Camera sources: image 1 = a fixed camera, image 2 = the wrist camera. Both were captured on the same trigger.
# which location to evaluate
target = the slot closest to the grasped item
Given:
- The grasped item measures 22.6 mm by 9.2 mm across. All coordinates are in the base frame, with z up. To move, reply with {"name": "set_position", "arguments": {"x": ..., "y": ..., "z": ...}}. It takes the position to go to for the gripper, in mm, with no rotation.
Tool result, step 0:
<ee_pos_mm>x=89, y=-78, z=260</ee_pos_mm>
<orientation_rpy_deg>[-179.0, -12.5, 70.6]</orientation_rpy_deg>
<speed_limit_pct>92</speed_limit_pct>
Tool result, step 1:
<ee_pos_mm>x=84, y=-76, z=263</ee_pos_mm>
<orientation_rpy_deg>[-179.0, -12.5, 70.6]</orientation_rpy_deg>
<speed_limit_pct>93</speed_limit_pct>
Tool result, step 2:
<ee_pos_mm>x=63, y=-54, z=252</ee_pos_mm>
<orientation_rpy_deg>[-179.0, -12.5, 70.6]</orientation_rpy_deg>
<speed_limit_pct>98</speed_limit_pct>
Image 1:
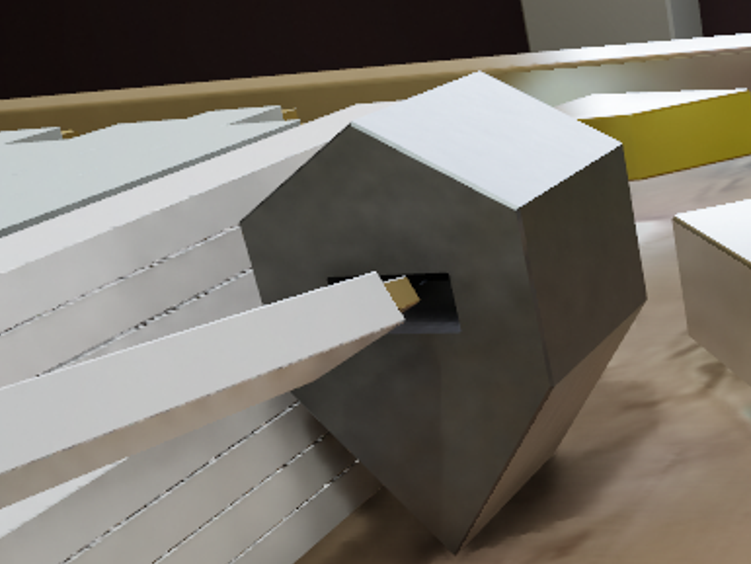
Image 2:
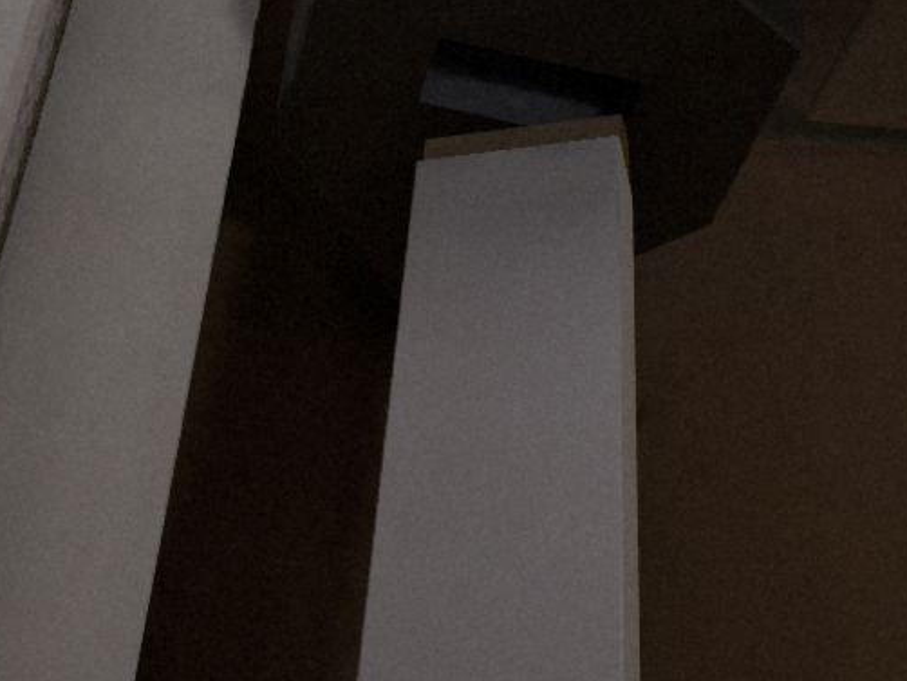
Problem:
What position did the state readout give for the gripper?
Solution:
x=63, y=-54, z=252
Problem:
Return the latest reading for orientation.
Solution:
[-179.0, -12.5, 70.6]
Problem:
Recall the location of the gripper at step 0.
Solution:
x=89, y=-78, z=260
